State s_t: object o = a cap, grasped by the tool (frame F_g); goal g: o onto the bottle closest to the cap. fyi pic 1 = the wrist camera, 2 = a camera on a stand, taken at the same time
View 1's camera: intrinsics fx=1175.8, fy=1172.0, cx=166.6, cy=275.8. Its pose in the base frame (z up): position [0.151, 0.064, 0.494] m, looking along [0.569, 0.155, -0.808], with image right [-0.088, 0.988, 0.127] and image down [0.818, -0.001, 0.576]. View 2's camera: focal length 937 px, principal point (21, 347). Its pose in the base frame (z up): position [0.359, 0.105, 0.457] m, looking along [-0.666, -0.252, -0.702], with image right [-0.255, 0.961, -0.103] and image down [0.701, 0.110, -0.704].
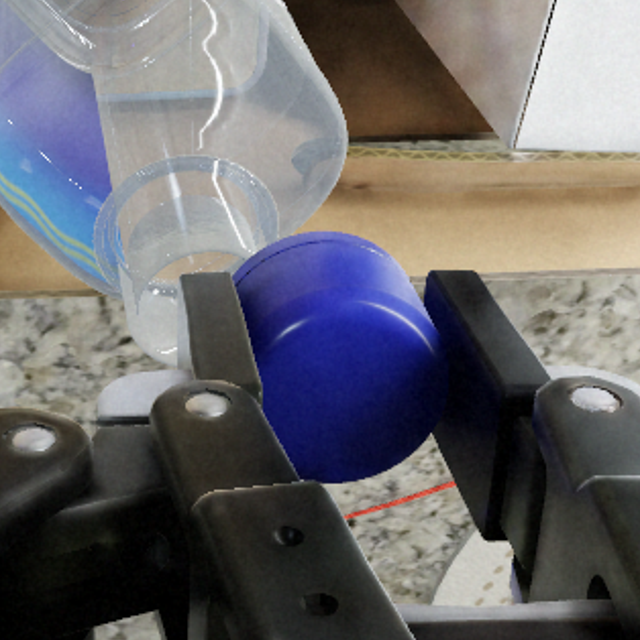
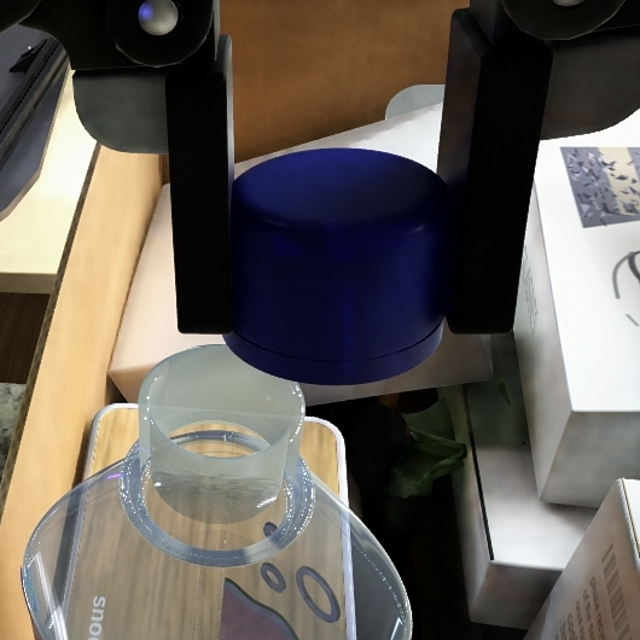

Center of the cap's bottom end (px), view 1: (315, 324)
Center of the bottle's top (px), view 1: (205, 308)
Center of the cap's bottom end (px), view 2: (327, 324)
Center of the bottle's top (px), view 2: (220, 401)
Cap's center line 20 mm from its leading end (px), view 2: (333, 198)
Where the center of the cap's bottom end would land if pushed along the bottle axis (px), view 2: (317, 383)
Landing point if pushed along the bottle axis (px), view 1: (297, 276)
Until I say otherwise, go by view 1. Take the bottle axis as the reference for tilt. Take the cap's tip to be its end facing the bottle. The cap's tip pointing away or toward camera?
away
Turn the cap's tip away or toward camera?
toward
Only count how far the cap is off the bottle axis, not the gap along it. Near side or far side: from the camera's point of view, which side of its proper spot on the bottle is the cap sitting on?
Near side
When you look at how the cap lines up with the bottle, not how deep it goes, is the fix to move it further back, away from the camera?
Yes
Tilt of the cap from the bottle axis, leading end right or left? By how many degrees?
Right, 1°
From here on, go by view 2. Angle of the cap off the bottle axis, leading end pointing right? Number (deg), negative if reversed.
+5
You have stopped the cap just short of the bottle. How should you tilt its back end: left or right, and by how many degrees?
Right, 5°
